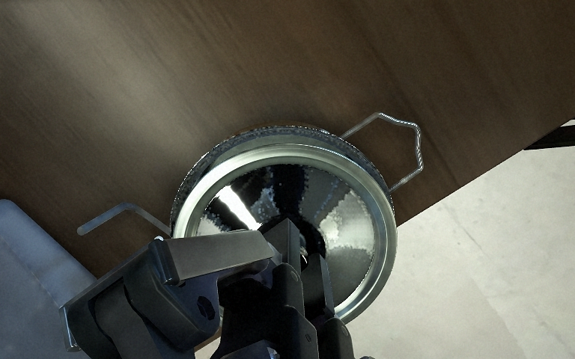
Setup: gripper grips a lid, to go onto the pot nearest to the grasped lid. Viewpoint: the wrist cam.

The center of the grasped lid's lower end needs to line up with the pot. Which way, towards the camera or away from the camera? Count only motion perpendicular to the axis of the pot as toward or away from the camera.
towards
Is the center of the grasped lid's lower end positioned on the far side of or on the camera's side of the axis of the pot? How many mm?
far side, 6.4 mm
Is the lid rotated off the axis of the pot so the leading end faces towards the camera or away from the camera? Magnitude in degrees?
0 deg
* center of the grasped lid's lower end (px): (286, 248)
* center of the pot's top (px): (283, 234)
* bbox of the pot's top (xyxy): [169, 125, 395, 325]
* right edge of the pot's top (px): (396, 223)
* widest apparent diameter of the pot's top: 226 px
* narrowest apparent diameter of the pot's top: 199 px
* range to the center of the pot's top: 21.4 cm
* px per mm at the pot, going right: 2.3
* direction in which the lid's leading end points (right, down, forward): [-0.07, -0.37, 0.93]
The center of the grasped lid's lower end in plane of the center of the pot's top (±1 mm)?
yes
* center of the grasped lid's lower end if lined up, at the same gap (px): (283, 235)
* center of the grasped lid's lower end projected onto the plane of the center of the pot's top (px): (285, 247)
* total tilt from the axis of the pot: 1 deg
